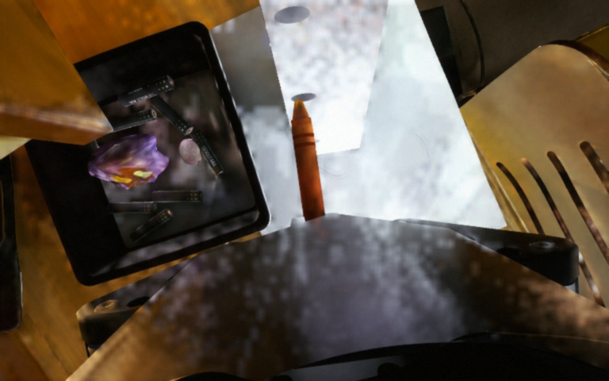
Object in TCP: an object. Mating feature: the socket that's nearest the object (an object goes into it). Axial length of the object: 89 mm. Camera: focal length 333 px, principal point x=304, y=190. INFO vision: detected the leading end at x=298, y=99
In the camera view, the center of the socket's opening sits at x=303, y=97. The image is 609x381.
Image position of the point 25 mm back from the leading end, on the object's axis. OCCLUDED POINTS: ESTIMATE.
x=304, y=144
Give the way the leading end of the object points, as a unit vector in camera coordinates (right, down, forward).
[-0.14, -0.99, 0.07]
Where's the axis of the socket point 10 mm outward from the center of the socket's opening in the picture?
x=306, y=113
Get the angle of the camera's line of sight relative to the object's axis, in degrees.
71
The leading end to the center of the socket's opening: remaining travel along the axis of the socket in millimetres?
3.4 mm
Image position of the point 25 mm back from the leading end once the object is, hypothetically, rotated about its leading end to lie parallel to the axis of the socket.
x=304, y=141
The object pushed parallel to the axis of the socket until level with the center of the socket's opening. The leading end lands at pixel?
x=297, y=94
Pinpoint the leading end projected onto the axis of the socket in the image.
x=304, y=102
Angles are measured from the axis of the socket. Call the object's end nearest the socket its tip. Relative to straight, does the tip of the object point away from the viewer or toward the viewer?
toward
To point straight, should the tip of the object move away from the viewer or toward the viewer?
away
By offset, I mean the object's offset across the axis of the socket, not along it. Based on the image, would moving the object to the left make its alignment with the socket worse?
Yes
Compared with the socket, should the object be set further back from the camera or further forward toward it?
Further back
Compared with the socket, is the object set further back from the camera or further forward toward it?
Further forward
